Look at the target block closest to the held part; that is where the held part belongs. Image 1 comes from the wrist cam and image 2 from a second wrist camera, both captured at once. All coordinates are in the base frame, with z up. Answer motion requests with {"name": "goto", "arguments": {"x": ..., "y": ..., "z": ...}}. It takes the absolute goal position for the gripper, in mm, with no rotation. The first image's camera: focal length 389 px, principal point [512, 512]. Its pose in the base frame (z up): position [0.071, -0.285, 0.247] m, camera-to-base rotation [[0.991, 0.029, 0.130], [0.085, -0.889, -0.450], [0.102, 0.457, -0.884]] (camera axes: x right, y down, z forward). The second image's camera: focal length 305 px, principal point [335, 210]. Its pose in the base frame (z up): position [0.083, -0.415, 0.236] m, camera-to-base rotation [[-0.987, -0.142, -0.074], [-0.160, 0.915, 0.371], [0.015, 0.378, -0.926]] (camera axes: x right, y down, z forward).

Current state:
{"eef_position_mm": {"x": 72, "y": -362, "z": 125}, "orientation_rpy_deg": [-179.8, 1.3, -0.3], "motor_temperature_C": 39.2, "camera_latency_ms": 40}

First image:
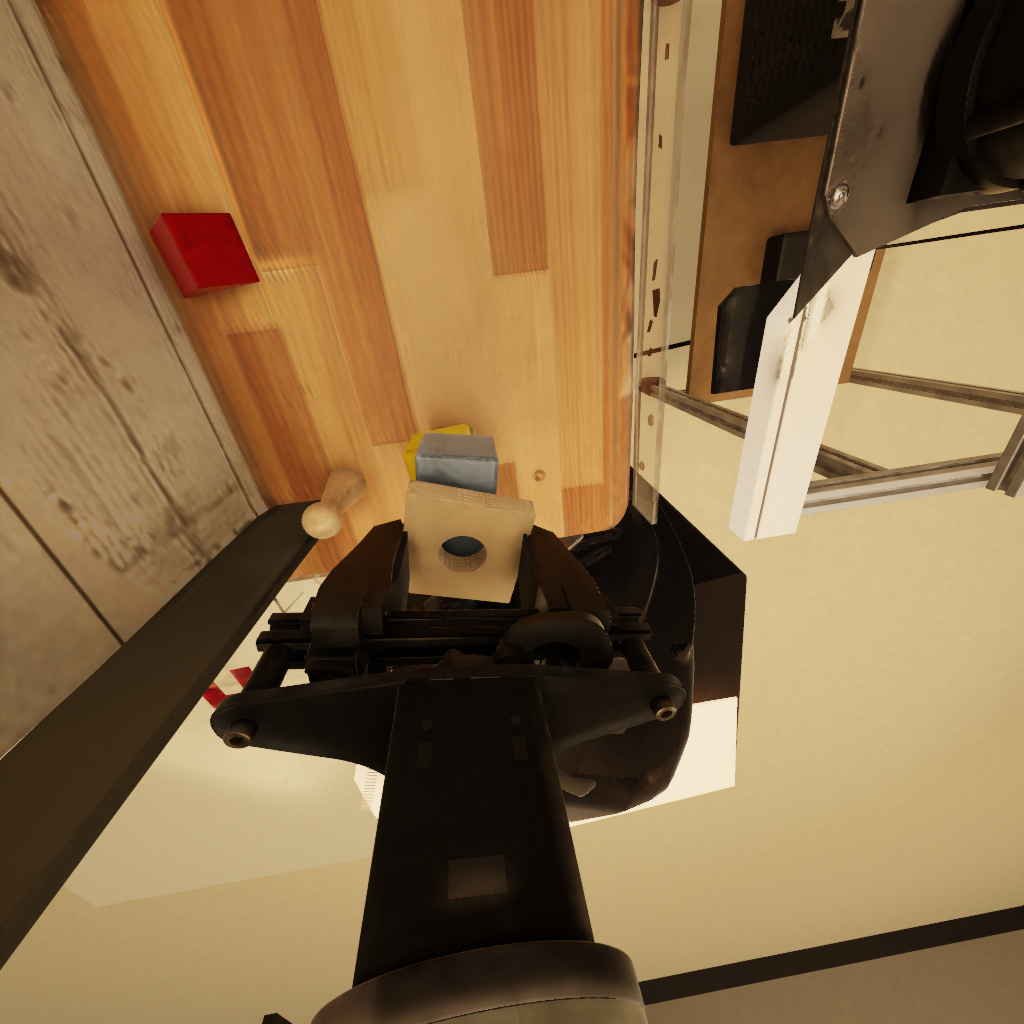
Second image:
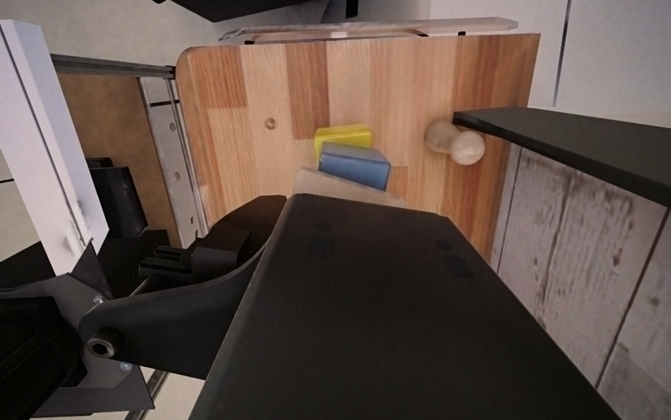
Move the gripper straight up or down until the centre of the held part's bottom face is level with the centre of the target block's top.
{"name": "goto", "arguments": {"x": 72, "y": -362, "z": 120}}
